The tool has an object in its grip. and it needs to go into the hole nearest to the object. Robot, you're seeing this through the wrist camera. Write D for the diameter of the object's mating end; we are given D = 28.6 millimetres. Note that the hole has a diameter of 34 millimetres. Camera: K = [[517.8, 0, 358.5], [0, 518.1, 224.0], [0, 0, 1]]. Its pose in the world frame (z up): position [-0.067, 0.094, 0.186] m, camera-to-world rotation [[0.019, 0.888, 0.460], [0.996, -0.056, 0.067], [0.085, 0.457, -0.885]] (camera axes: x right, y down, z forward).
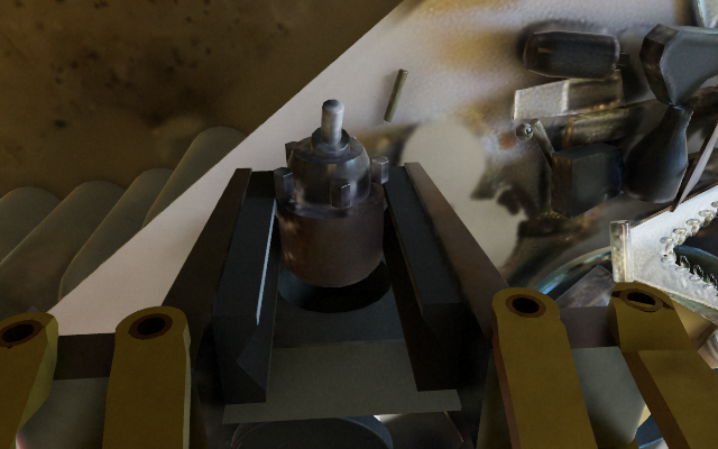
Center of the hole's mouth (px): [334, 278]
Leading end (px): [332, 258]
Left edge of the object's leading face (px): [285, 260]
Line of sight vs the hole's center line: 57°
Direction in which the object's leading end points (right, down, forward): [0.01, 0.83, 0.55]
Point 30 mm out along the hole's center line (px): [330, 185]
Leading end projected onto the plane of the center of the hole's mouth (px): [333, 278]
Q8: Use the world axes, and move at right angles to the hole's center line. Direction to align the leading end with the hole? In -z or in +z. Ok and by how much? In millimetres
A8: 0 mm
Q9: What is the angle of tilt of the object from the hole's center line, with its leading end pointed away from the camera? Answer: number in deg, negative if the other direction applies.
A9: 6
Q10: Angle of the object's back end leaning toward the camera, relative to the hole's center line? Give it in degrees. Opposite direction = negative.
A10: 6
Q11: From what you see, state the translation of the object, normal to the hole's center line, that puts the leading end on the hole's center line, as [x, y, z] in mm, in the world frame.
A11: [0.0, 0.3, 0.1]
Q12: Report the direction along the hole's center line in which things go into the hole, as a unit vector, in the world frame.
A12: [1.00, 0.00, 0.00]
